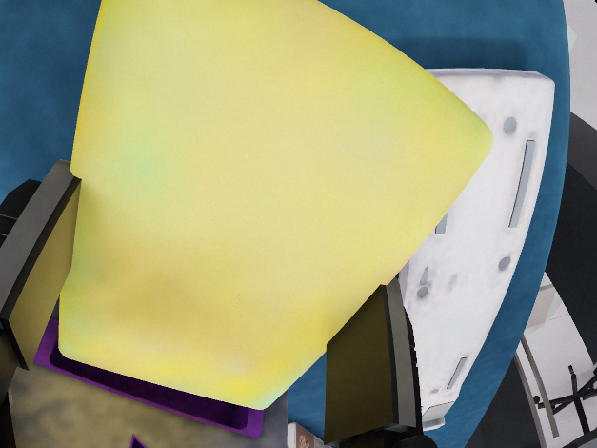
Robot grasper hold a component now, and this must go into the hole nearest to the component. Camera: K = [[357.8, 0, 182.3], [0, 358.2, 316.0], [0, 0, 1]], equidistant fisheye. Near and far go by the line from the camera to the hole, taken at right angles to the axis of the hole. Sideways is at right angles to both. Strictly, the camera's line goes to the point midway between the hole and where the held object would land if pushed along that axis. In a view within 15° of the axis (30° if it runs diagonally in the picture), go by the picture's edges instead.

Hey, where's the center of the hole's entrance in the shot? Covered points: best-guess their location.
[157, 383]
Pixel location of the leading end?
[166, 374]
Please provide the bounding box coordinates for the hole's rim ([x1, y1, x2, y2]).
[45, 325, 248, 431]
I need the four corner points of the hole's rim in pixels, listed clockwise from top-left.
[60, 325], [248, 396], [246, 431], [45, 362]
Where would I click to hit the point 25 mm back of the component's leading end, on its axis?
[190, 327]
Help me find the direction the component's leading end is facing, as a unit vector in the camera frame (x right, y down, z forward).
[-0.29, 0.62, 0.73]
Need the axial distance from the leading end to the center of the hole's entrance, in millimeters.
6.3
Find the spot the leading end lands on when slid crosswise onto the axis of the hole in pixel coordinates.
[164, 375]
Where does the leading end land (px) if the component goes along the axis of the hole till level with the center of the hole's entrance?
[158, 381]
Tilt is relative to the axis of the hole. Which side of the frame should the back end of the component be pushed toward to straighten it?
Right
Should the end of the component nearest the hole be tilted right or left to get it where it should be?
left
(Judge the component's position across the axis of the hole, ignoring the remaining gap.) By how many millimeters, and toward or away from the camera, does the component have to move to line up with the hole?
0.9 mm toward the camera.
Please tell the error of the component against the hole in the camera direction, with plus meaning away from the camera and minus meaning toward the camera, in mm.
+0.9 mm
